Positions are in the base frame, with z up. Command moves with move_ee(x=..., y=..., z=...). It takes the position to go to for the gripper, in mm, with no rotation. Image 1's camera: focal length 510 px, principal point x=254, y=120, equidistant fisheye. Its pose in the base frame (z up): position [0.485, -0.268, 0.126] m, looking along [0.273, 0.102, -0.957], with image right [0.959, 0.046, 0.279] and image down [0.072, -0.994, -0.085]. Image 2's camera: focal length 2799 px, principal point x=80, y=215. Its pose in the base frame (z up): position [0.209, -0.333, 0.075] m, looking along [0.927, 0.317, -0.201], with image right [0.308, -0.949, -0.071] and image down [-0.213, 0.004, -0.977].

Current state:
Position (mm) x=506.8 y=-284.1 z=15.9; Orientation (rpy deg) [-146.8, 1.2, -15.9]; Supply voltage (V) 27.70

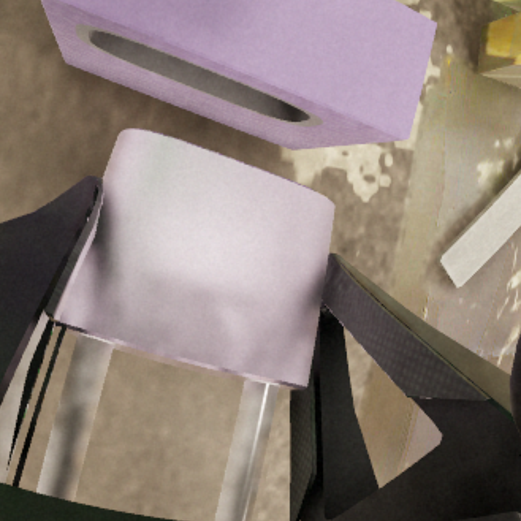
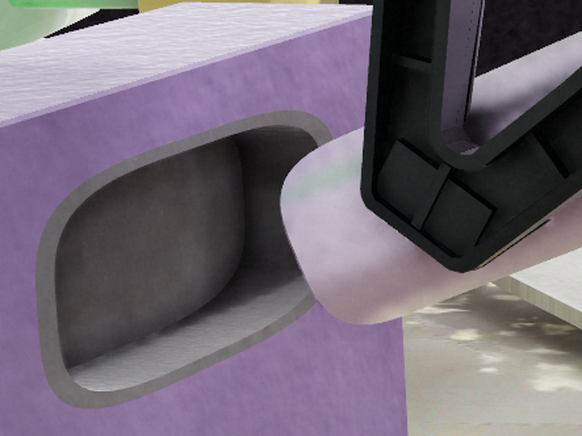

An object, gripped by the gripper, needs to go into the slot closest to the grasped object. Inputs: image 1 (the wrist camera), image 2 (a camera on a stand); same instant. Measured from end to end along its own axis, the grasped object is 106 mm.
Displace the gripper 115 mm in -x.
move_ee(x=391.8, y=-284.1, z=15.9)
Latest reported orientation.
[-146.8, 1.2, -15.9]
